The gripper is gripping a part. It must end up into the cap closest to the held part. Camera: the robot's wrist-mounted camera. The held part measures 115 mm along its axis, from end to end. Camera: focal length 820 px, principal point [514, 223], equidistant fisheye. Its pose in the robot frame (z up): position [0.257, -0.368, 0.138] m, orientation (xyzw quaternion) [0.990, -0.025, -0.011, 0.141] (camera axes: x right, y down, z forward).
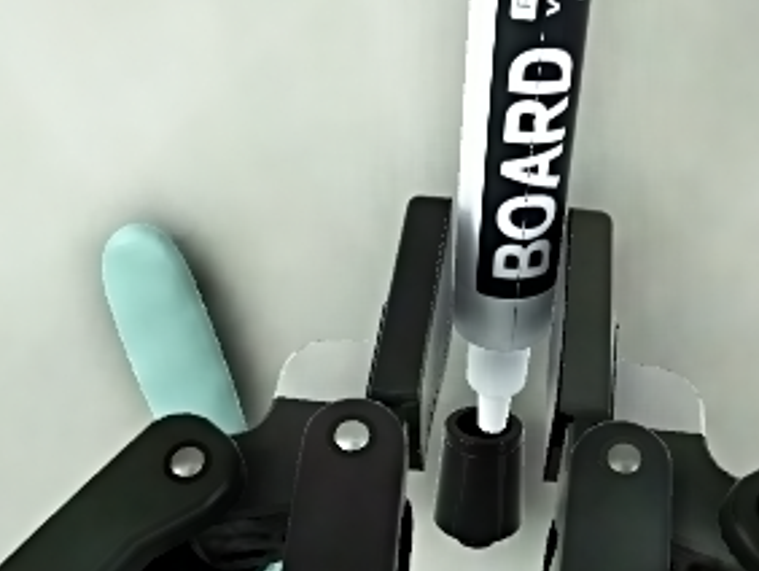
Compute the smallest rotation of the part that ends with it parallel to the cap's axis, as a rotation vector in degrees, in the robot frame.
[-13, 2, 1]

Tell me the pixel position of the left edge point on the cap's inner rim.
[455, 421]

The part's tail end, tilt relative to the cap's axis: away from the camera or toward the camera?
toward

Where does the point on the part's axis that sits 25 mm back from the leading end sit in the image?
[501, 318]

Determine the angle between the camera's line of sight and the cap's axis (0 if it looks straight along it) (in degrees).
60

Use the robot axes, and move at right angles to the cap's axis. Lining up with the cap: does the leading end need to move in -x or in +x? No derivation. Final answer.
-x

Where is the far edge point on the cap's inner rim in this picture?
[485, 410]

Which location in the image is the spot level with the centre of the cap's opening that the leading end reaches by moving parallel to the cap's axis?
[490, 439]

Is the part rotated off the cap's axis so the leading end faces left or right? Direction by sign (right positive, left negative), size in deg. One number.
-1

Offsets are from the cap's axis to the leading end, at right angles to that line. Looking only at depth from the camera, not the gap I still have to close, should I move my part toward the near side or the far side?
Toward the far side.

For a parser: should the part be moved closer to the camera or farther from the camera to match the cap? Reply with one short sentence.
It should be moved farther from the camera.

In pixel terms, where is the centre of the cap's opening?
[484, 423]

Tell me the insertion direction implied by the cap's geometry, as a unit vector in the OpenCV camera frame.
[-0.08, 0.96, 0.27]

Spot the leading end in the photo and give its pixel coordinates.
[491, 426]

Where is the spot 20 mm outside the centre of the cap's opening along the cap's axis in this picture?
[490, 330]

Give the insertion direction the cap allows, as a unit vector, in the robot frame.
[-0.13, -0.99, 0.01]

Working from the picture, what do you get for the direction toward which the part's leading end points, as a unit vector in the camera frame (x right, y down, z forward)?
[-0.08, 0.87, 0.48]

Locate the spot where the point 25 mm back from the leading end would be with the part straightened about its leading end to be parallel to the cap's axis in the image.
[501, 302]
